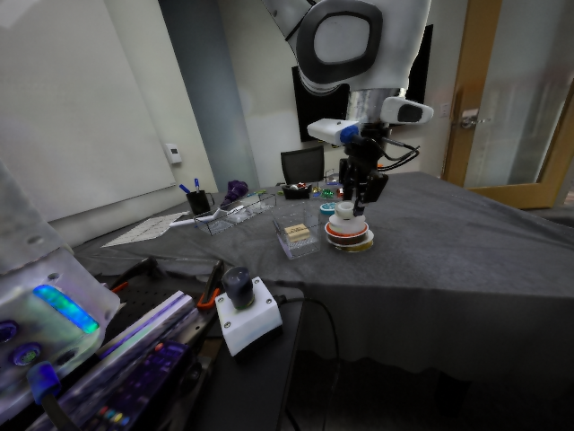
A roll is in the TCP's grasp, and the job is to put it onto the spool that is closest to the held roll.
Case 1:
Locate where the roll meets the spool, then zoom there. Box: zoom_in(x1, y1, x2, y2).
zoom_in(300, 150, 400, 250)
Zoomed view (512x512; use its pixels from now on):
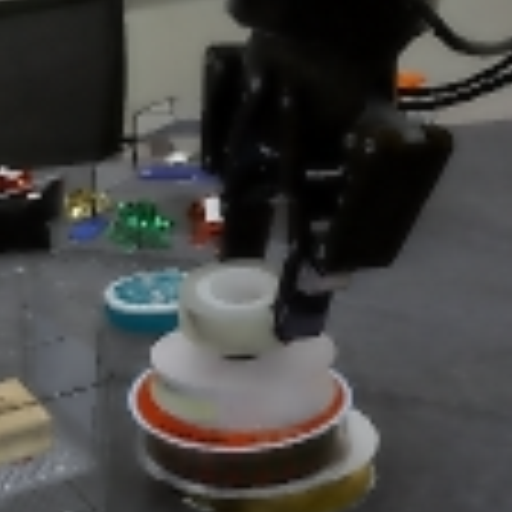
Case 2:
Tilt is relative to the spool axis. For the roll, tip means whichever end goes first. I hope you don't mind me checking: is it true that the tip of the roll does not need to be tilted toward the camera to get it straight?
No
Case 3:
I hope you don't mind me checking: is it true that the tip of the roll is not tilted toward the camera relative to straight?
Yes
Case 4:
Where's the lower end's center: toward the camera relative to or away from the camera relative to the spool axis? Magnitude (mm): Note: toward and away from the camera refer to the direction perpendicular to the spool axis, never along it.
Can't tell exactly from this view: somewhere between 18 mm toward and 4 mm away. I'd look again from closer, or from another side.
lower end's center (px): (239, 322)
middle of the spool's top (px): (240, 350)
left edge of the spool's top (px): (150, 353)
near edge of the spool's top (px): (241, 390)
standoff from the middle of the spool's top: 14 mm
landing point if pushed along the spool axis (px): (240, 350)
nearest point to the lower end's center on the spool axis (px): (239, 322)
